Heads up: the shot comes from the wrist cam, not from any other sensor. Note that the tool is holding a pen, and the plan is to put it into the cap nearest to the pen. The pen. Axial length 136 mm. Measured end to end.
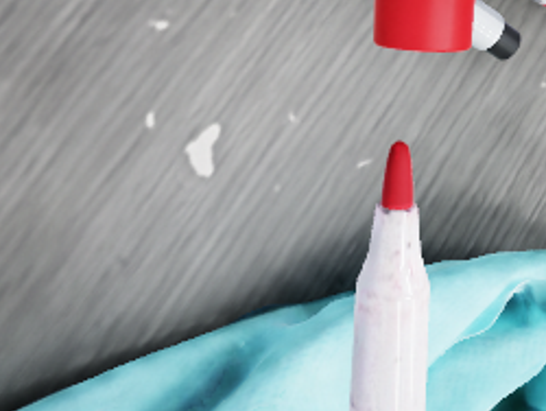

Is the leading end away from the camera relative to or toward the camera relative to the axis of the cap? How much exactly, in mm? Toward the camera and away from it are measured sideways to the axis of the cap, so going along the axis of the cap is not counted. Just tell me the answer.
toward, 2.2 mm

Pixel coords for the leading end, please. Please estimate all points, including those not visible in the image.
(400, 141)

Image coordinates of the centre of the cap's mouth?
(422, 46)

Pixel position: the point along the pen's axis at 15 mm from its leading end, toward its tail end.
(393, 275)

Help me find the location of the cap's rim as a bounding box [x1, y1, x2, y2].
[381, 41, 463, 51]

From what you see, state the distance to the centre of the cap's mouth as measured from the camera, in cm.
8.4 cm

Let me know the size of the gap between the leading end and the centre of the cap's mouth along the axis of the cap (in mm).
10.2 mm

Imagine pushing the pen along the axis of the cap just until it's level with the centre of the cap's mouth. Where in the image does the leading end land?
(404, 47)

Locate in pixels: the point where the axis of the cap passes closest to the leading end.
(417, 137)
